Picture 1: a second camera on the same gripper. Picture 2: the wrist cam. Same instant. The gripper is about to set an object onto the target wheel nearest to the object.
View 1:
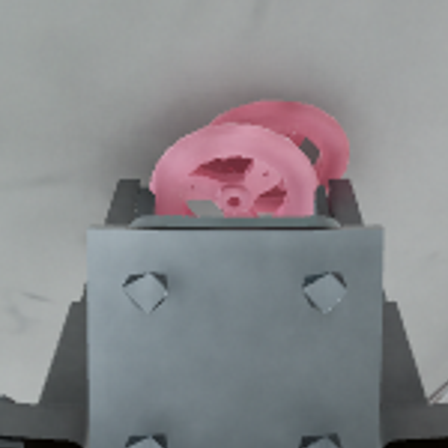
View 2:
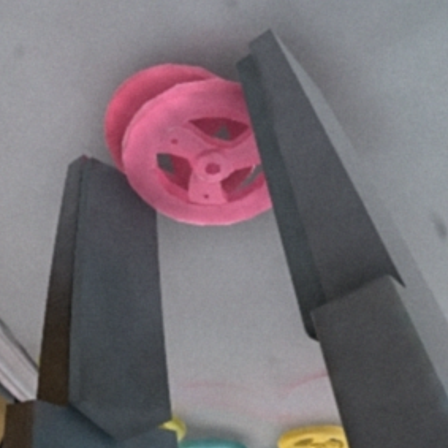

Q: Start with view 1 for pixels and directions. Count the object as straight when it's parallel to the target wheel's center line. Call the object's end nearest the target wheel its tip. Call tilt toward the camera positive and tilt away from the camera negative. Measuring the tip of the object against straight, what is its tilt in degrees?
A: -11°

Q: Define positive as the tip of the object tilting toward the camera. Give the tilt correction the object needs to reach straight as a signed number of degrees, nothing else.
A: 11

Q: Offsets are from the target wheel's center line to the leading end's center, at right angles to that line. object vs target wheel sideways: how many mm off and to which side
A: 7.3 mm, left

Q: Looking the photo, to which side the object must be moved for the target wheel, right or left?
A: Right

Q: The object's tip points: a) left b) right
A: b

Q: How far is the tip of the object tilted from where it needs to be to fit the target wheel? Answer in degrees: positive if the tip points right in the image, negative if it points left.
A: +3°

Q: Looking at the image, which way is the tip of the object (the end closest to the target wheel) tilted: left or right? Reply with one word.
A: right

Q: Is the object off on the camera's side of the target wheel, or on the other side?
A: the camera's side
